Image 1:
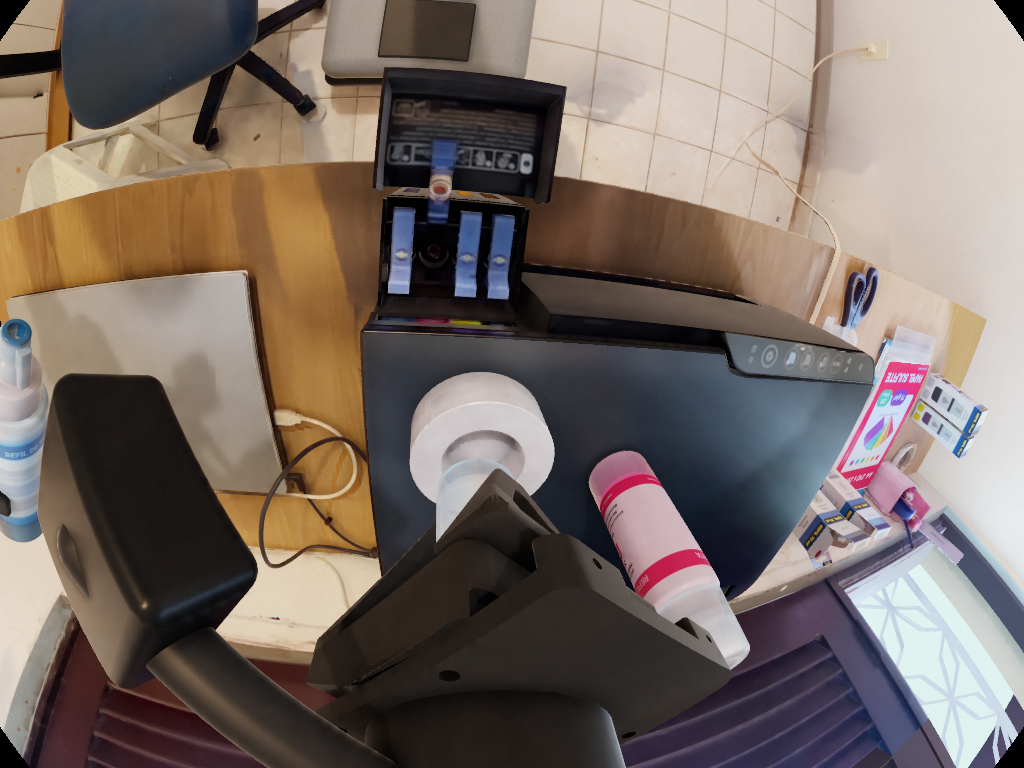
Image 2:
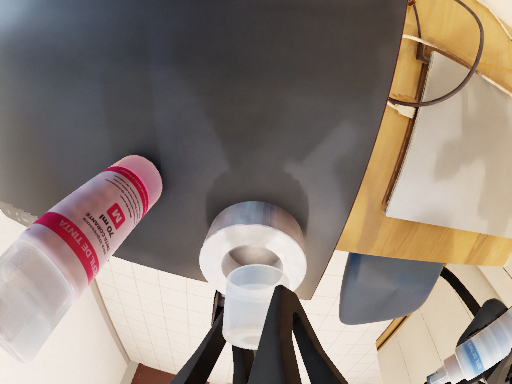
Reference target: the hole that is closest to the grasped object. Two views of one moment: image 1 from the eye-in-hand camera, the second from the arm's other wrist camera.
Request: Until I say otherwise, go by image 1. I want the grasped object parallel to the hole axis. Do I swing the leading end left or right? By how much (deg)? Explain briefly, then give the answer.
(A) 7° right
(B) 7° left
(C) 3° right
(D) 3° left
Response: Leading end at (477, 493)
10 mm back along its center line: (478, 506)
If it were straight, that would be at (479, 509)
The difference has a component of 1.1 px left
At about 2.41 px/mm, that's 1.1 / 2.41 = 0.5 mm
Its rear end leans asin(0.5 / 10) = 3° that way, so its leading end points right
Final answer: D
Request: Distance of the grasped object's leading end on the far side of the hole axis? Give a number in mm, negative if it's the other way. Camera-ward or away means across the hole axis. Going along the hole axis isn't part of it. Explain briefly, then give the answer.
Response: Image 1: leading end at (477, 493), hole at (483, 464)
Image 2: leading end at (257, 282), hole at (252, 269)
Let g be the gap along the axis, d the offset away from image 1's camera, and s the offset to the right in image 1
s ≈ -4.7 mm
In image 1 it looks 11.9 mm out along the axis: 0.65 g + 0.76 d + 0.01 s = 11.9
In image 2 it looks 7.3 mm out along the axis: 0.69 g - 0.72 d + 0.09 s = 7.3
Solving: g = 14.6 mm, d = 3.2 mm
Final answer: 3.2
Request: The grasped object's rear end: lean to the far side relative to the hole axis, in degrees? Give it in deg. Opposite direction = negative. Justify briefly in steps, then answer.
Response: If it were straight, the grasped object would be seen about 44° from end-on
It's seen about 34° from end-on
Its rear end leans 44 - 34 = 10° to the near side, so its leading end points to the far side
Final answer: -10
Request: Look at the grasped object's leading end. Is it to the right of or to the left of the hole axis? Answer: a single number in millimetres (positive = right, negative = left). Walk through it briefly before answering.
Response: Leading end at (477, 493), hole at (483, 464)
Gap along the axis ≈ 14.6 mm
Pushed straight in, it lands at (474, 471)
Its miss has a component of 10.3 px left
Scale that way ≈ 2.18 px/mm
Offset = 10.3 / 2.18 = 4.7 mm
Final answer: -4.7
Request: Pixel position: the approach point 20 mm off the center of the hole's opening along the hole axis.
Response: (488, 494)
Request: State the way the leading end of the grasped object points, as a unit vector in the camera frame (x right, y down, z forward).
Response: [-0.11, -0.34, 0.94]
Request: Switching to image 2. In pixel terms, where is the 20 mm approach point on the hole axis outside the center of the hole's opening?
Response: (248, 293)
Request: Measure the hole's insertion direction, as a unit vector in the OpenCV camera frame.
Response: [0.08, -0.43, 0.90]
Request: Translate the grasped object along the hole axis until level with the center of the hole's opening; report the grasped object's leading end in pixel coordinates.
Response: (259, 265)
